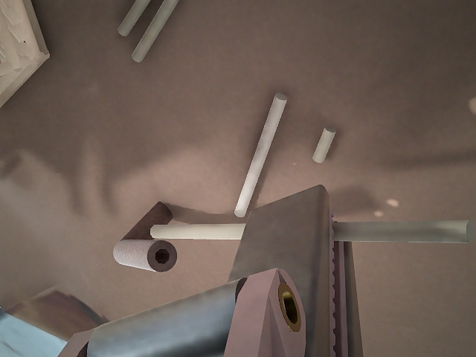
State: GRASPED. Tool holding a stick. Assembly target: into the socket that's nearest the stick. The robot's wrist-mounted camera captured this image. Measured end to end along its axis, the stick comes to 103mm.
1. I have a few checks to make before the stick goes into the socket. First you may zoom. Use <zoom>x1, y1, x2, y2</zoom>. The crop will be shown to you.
<zoom>120, 170, 230, 280</zoom>
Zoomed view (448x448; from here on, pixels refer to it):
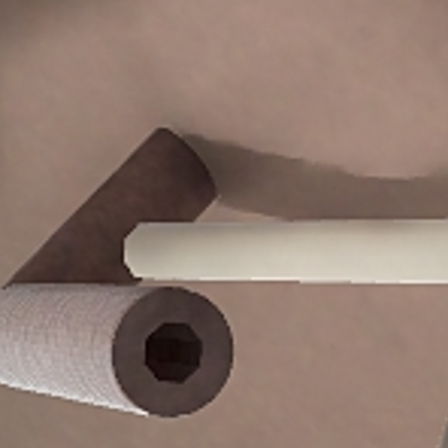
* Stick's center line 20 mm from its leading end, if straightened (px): (224, 249)
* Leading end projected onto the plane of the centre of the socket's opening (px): (112, 251)
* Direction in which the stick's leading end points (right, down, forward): [-0.69, 0.07, 0.72]

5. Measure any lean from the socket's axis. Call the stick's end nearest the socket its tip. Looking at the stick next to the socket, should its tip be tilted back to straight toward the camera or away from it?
Its tip should be tilted back away from the camera.
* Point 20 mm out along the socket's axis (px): (249, 361)
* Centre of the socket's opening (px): (173, 352)
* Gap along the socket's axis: 10 mm
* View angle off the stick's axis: 35 degrees

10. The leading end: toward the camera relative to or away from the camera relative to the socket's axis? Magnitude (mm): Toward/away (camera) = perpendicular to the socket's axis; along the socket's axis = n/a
6 mm toward

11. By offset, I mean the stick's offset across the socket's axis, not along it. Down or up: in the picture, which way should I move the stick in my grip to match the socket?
down

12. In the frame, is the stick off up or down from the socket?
up
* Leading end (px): (146, 251)
